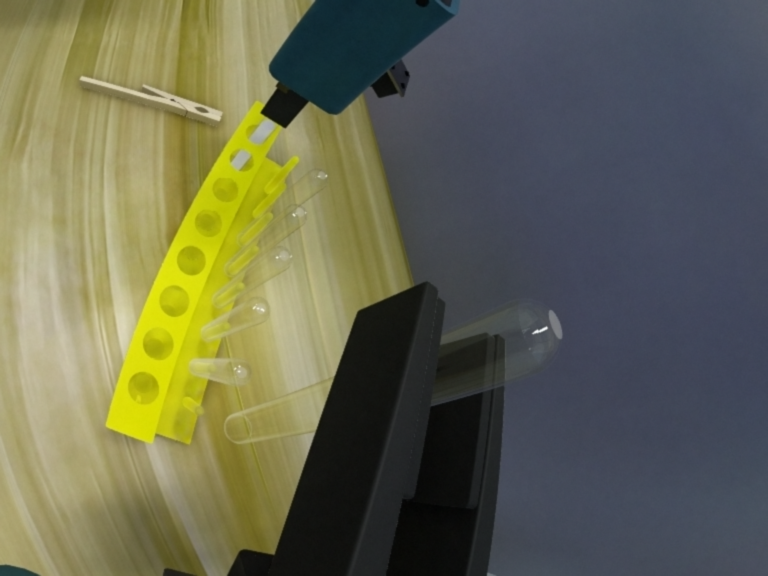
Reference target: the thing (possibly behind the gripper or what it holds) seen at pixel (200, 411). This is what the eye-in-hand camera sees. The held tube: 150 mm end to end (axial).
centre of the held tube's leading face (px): (238, 428)
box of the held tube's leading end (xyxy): [223, 413, 252, 443]
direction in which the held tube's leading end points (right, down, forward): [-0.67, 0.40, 0.62]
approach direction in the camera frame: [-0.62, 0.20, 0.76]
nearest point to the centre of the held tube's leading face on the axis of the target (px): (229, 431)
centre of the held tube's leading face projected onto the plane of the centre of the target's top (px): (206, 409)

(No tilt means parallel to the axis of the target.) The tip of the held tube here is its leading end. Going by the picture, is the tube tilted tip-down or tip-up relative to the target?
tip-down

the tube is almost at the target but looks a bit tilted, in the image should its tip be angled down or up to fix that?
its tip should be angled up.

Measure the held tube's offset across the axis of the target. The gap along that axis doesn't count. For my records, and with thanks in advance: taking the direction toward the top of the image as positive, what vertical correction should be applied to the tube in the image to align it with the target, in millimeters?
-1.7 mm

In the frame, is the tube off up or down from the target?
up

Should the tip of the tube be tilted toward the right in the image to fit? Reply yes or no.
yes

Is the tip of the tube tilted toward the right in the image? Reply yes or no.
no
